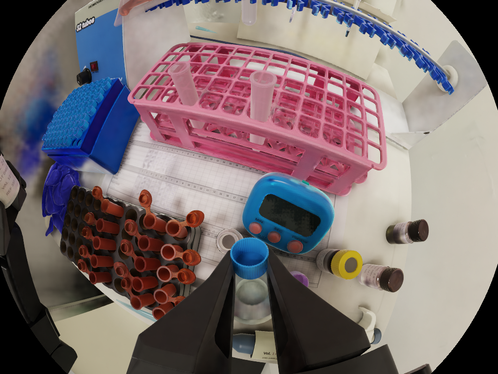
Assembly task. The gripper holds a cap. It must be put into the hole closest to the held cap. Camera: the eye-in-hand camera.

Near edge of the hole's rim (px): (252, 305)
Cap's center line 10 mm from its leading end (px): (249, 255)
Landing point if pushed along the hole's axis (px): (251, 288)
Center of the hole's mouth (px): (251, 290)
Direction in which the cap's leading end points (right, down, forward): [0.04, 0.84, 0.53]
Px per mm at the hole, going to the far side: 1.2

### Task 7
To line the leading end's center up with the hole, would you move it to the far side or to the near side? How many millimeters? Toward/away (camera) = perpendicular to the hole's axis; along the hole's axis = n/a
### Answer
Near side, 1.7 mm

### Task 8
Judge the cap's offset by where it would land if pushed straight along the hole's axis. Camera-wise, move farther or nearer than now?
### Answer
Nearer
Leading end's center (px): (250, 265)
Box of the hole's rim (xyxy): [235, 277, 268, 305]
